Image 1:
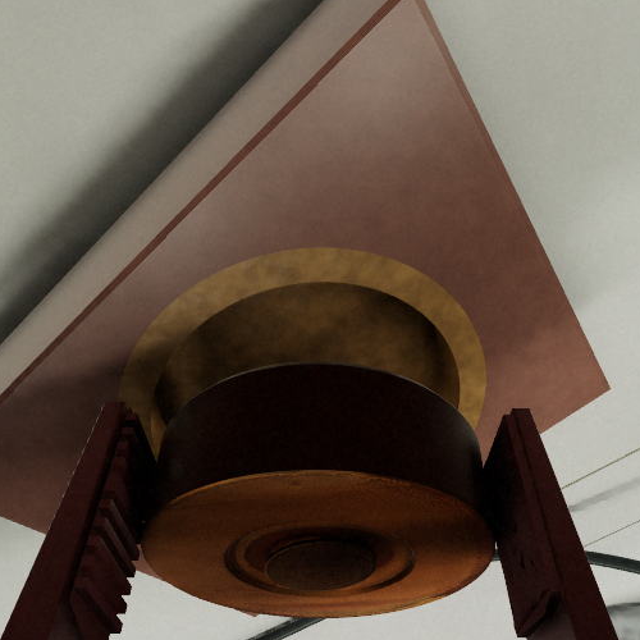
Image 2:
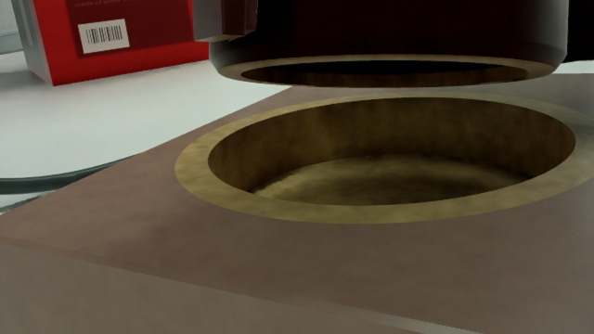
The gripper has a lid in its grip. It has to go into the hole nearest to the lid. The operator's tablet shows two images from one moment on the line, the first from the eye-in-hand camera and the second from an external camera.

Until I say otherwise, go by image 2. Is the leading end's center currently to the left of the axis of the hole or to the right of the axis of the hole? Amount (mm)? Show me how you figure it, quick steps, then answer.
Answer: Leading end at (380, 76), hole at (382, 137)
Gap along the axis ≈ 14.9 mm
Pushed straight in, it lands at (383, 137)
Its miss has a component of 0.8 px to the right
Scale that way ≈ 4.14 px/mm
Offset = 0.8 / 4.14 = 0.2 mm
Final answer: right, 0.2 mm

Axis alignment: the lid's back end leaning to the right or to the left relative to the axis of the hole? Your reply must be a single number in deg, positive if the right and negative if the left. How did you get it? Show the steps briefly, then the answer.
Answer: Leading end at (380, 76)
10 mm back along its center line: (380, 33)
If it were straight, that would be at (377, 33)
The difference has a component of 3.0 px to the right
At about 4.35 px/mm, that's 3.0 / 4.35 = 0.7 mm
Its back end leans asin(0.7 / 10) = 4° that way, so its leading end points to the left
Final answer: 4

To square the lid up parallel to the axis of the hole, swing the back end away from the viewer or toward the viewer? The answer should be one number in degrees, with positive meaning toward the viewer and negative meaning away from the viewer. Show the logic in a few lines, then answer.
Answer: Leading end at (380, 76)
10 mm back along its center line: (380, 33)
If it were straight, that would be at (377, 33)
The difference has a component of 1.4 px away from the viewer
At about 0.51 px/mm, that's 1.4 / 0.51 = 2.7 mm
Its back end leans asin(2.7 / 10) = 16° that way, so its leading end points toward the viewer
Final answer: 16

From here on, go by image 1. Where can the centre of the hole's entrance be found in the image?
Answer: (314, 427)

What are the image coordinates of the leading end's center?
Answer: (323, 463)

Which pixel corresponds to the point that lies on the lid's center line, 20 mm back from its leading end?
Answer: (322, 532)

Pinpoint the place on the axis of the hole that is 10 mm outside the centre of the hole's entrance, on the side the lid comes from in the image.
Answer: (320, 451)

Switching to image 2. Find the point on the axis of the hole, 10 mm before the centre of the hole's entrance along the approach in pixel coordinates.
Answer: (380, 97)

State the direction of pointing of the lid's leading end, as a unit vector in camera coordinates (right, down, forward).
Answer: [-0.01, 1.00, 0.06]

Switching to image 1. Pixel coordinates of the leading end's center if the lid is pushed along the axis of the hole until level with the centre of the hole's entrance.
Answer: (314, 426)
